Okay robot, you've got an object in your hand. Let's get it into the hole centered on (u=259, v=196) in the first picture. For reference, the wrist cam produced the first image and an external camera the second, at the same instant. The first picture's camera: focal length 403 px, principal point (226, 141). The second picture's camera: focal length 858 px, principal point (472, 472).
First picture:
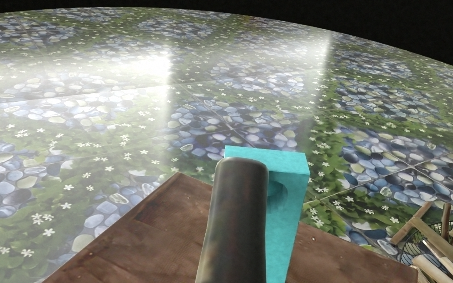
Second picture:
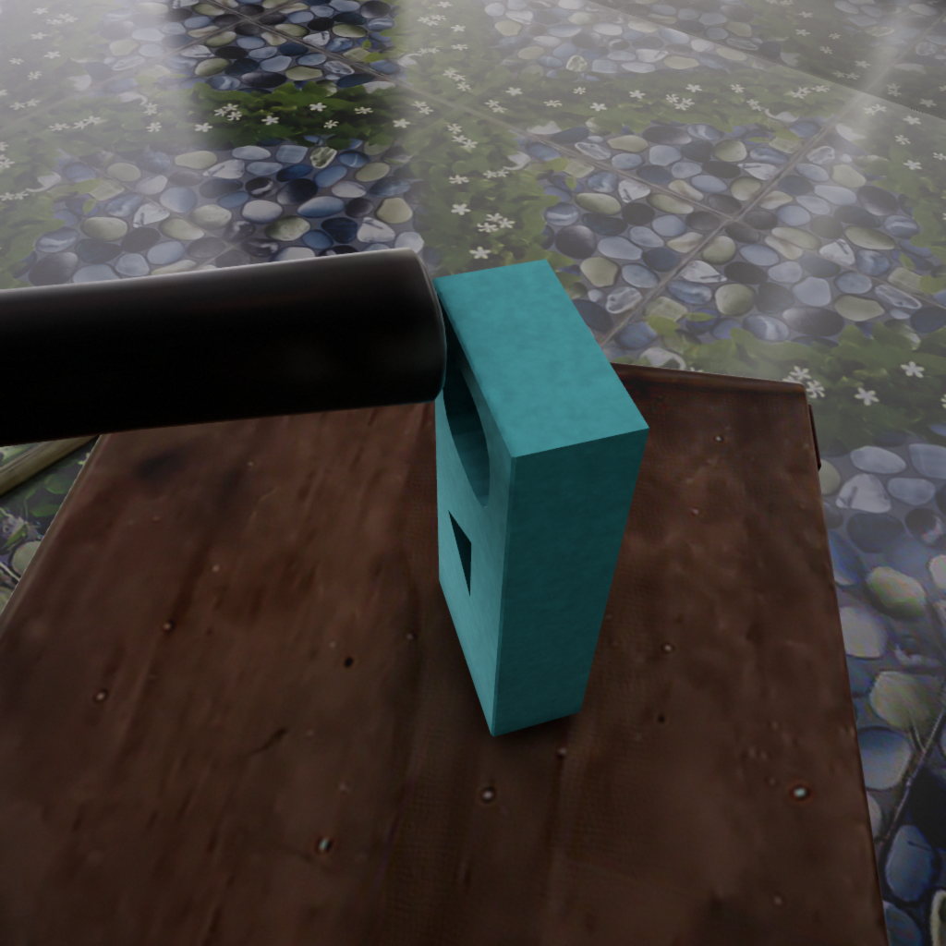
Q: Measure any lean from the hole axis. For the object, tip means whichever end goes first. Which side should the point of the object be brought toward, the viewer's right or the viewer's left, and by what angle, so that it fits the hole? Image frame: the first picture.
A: The viewer's left, 3°
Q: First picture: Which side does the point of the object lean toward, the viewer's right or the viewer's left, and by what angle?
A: The viewer's right, 3°
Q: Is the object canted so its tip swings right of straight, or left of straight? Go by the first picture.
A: Right
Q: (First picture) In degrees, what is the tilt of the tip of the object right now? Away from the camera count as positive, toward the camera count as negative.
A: +3°
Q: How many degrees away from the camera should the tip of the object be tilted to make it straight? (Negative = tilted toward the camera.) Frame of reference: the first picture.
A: -3°
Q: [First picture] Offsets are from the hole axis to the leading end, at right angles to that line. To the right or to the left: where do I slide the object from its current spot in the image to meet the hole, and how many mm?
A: To the right, 9.7 mm
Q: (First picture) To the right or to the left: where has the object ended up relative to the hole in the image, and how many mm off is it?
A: To the left, 9.7 mm
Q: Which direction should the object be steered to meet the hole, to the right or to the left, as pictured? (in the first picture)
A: It should be steered to the right.
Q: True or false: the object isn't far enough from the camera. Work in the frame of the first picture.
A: True
